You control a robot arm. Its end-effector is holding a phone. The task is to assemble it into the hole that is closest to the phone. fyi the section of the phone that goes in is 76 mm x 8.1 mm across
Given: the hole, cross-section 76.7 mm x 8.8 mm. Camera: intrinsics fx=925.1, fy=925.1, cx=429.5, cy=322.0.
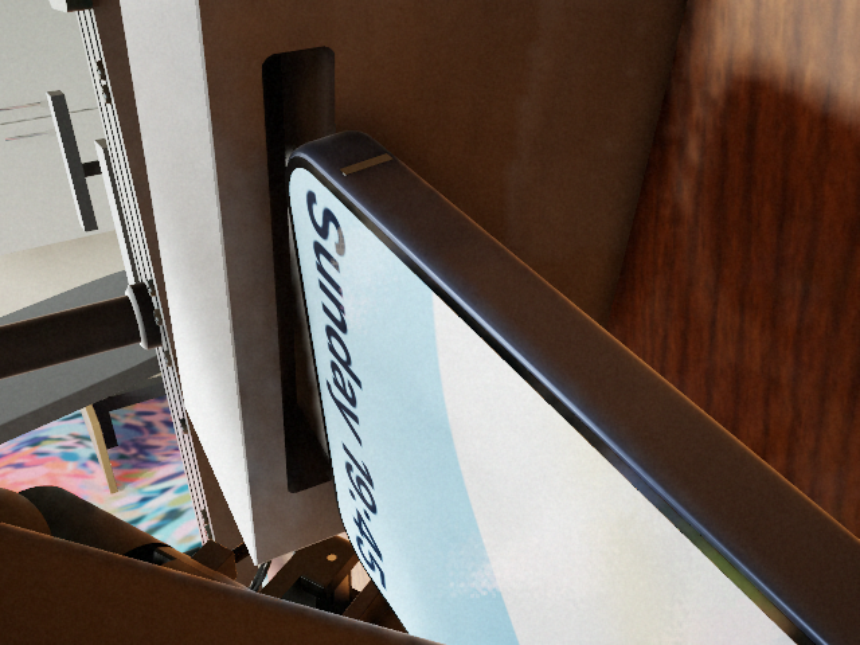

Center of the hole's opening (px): (307, 311)

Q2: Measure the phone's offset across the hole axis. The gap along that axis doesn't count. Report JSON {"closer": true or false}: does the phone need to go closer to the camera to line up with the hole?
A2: {"closer": true}

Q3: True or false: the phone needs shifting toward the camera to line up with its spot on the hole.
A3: True

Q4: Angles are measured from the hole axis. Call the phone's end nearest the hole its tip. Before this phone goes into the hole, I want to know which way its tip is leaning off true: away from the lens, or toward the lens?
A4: Away from the lens

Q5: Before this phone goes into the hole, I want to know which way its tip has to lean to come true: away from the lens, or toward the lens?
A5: Toward the lens
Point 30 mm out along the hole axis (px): (402, 461)
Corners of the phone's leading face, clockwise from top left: (276, 157), (338, 137), (379, 494), (336, 516)
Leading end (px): (337, 355)

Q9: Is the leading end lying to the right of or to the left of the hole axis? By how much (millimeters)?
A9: Right, 0.2 mm
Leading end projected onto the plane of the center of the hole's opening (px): (324, 335)
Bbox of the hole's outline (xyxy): [260, 44, 337, 495]

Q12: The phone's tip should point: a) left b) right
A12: b

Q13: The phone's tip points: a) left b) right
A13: a

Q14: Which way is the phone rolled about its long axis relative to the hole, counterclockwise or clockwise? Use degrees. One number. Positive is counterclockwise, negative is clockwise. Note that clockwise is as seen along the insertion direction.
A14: +4.5
